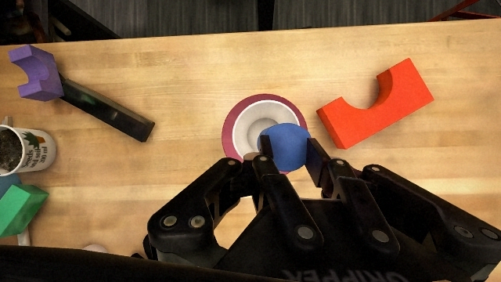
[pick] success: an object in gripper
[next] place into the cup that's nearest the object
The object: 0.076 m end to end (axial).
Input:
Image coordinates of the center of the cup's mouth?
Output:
(266, 133)
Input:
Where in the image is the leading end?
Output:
(274, 143)
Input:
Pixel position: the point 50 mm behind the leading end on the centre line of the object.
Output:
(283, 145)
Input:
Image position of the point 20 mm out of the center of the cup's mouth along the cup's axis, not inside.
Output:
(266, 133)
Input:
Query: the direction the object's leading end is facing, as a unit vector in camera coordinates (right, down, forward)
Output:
[-0.04, -0.03, 1.00]
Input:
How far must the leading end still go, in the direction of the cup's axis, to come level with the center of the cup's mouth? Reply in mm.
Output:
Can't tell exactly from nearly end-on: about 0 to 10 mm. A side view would settle it.
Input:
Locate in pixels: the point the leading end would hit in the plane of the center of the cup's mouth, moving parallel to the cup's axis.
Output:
(274, 143)
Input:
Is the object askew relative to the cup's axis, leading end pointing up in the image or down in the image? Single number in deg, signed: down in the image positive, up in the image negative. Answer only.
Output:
-2
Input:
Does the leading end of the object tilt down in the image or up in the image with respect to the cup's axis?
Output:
Up
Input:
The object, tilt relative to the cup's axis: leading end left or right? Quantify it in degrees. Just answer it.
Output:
Left, 5 deg
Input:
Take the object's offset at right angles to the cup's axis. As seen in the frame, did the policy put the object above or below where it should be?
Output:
Below
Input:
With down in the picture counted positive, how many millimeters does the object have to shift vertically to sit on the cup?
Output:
-11.3 mm
